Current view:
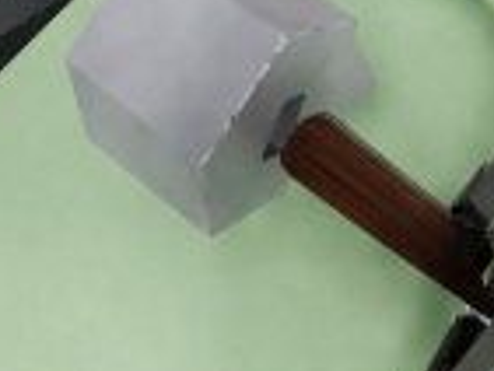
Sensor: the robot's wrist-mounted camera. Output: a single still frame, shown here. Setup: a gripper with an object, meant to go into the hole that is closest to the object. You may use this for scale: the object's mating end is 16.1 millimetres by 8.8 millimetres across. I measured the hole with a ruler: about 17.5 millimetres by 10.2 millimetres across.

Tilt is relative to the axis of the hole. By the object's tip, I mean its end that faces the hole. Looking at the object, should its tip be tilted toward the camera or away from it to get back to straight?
away
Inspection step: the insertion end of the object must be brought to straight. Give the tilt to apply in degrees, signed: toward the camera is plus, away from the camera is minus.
-12.4°
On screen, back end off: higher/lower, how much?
Lower, 3.6°
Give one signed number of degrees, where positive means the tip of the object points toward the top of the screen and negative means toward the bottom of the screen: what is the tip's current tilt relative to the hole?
3.6
